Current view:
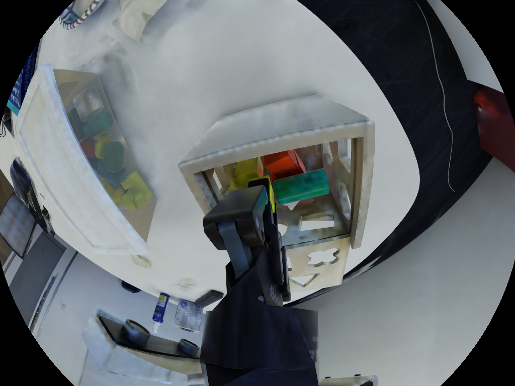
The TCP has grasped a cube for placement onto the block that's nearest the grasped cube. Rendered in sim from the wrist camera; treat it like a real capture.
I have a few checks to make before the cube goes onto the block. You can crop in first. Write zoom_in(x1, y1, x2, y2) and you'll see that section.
zoom_in(200, 140, 300, 240)
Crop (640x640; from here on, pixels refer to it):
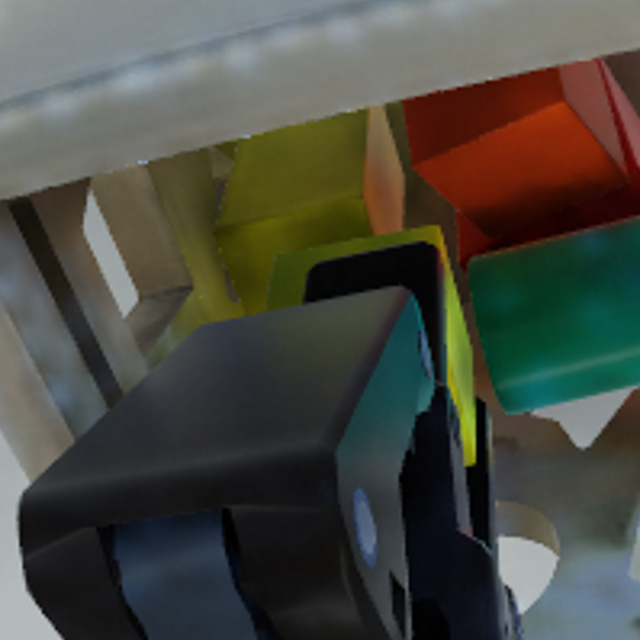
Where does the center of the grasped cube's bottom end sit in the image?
[375, 304]
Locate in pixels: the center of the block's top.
[308, 279]
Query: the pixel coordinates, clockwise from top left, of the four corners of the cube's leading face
[272, 253], [439, 221], [472, 352], [318, 377]
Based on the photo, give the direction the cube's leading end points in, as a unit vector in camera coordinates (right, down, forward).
[0.04, -0.64, 0.77]
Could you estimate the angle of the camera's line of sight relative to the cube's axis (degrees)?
38°
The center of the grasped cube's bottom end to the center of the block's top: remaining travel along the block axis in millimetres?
10.4 mm
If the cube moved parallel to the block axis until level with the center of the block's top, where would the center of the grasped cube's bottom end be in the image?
[377, 272]
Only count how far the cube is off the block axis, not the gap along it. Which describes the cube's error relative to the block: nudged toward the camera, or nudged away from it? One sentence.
It's nudged toward the camera.
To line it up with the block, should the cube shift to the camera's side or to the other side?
the other side
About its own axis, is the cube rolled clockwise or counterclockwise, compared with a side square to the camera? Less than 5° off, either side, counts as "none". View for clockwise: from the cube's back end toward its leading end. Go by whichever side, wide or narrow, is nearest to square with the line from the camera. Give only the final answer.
counterclockwise
